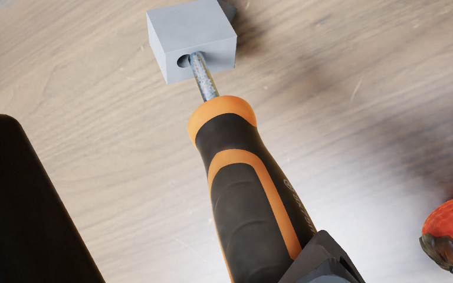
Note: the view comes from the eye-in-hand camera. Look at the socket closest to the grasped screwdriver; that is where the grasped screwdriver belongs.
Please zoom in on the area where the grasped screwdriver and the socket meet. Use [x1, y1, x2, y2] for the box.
[130, 20, 230, 120]
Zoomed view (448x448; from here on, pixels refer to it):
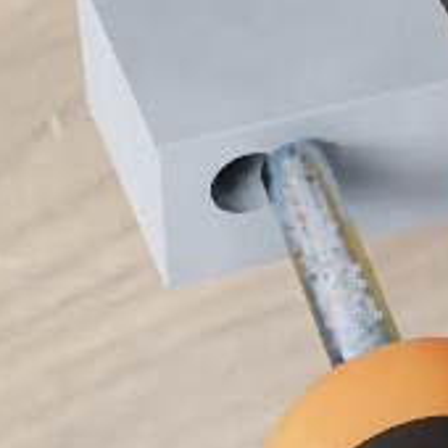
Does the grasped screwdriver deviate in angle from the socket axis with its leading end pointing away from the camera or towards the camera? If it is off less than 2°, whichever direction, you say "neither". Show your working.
Leading end at (293, 169)
30 mm back along its center line: (357, 330)
If it were straight, that would be at (380, 347)
The difference has a component of 22.9 px towards the camera
At about 5.5 px/mm, that's 22.9 / 5.5 = 4.2 mm
Its rear end leans asin(4.2 / 30) = 8° that way, so its leading end points away from the camera
Final answer: Away
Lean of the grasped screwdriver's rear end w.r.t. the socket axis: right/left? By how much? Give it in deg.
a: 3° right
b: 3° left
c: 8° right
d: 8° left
b
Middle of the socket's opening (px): (248, 183)
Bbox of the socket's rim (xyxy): [210, 152, 286, 213]
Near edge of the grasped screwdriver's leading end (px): (282, 144)
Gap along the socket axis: 1.8 mm
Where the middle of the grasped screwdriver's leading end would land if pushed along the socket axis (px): (289, 159)
